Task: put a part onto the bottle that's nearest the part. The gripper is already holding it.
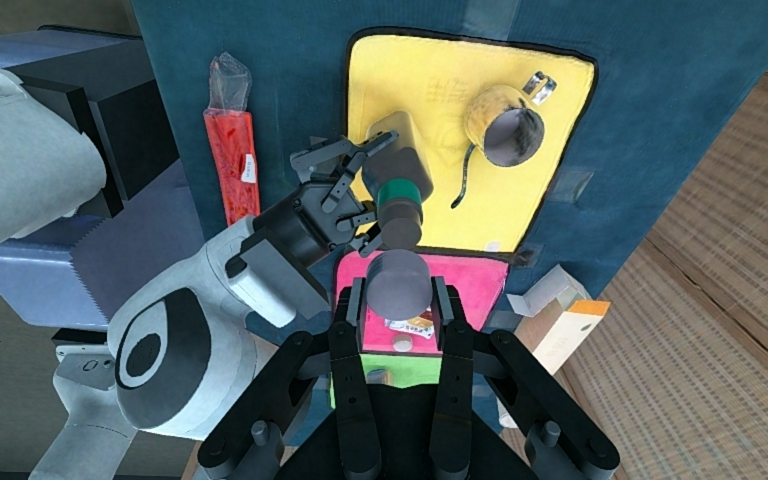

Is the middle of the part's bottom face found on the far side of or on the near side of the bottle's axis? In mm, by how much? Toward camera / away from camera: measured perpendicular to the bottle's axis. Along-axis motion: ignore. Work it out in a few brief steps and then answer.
Leading end at [397, 275], bottle at [401, 235]
Gap along the axis ≈ 54.6 mm
Pushed straight on, it lands at [394, 224]
Its miss has a component of 11.0 px to the near side
Scale that way ≈ 1.06 px/mm
Offset = 11.0 / 1.06 = 10.4 mm
Answer: near side, 10.4 mm
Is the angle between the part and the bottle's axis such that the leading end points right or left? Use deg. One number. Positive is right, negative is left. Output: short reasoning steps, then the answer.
Leading end at [397, 275]
20 mm back along its center line: [398, 297]
If it were straight, that would be at [399, 300]
The difference has a component of 0.4 px left
At about 1.77 px/mm, that's 0.4 / 1.77 = 0.2 mm
Its back end leans asin(0.2 / 20) = 1° that way, so its leading end points right
Answer: 1
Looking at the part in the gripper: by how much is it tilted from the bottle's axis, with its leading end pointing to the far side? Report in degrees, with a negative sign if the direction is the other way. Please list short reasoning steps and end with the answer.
If it were straight, the part would be seen about 44° from end-on
It's seen about 37° from end-on
Its back end leans 44 - 37 = 7° to the near side, so its leading end points to the far side
Answer: 7
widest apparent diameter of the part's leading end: 64 px
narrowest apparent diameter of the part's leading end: 51 px
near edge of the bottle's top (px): [400, 217]
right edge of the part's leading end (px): [430, 273]
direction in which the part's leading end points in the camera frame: [0.01, -0.51, 0.86]
